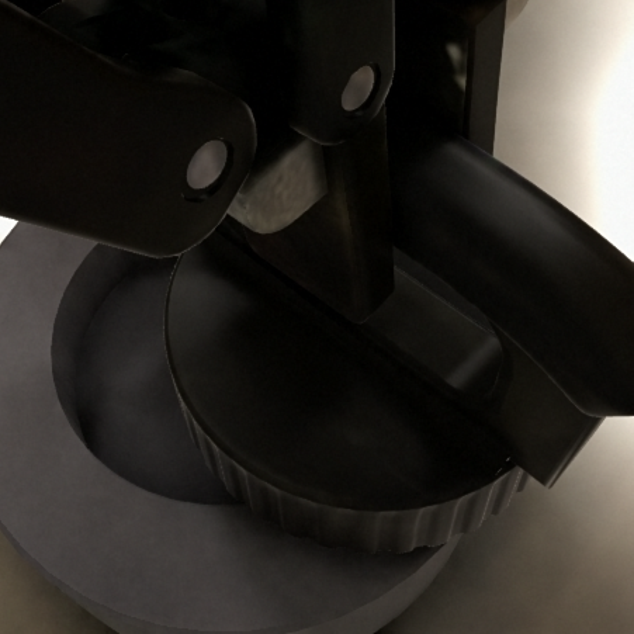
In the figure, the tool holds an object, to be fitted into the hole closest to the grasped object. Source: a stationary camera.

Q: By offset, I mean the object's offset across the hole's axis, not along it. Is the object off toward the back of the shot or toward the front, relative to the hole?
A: Toward the front

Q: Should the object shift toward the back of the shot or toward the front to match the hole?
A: Toward the back
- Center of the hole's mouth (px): (221, 326)
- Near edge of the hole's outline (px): (229, 507)
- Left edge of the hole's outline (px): (51, 339)
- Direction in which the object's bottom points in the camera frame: [0.15, 0.61, 0.78]
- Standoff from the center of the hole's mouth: 1.9 mm
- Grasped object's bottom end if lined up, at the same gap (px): (220, 322)
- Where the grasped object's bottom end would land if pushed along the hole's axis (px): (359, 366)
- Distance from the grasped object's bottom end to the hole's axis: 28.2 mm
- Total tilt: 1°
